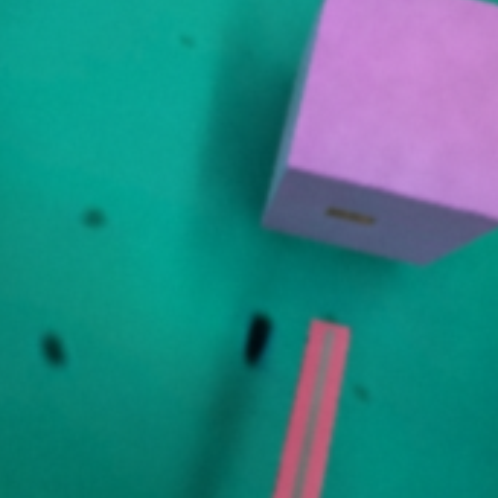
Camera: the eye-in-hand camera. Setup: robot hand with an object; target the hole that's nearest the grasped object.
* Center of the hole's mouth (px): (350, 216)
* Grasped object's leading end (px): (330, 326)
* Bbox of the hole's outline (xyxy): [327, 207, 374, 224]
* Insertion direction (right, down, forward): [0.20, -0.93, 0.30]
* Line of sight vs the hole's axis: 74°
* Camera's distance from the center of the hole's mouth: 19.0 cm
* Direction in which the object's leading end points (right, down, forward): [0.20, -0.84, 0.51]
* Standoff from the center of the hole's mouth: 30.0 mm
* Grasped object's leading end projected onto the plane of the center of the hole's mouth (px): (352, 216)
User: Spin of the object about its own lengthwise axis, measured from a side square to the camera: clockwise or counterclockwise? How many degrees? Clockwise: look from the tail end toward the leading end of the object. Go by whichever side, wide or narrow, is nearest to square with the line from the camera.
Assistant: Can't tell exactly from this view: probably between 19° clockwise and 15° counterclockwise. I'd look again from closer, or from another side.
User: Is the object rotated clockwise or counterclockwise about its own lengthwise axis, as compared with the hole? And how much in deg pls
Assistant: Unclear from this view: probably between 6° clockwise and 28° counterclockwise. I'd look again from closer, or from another side.
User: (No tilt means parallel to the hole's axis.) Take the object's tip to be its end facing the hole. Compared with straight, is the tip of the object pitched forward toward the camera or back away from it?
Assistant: The tip is pitched back away from the camera.
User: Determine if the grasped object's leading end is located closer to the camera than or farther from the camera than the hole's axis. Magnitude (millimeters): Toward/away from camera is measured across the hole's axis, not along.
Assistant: Hard to tell from this view: probably between 8.0 mm closer and 4.0 mm farther. A closer look or another angle would help.
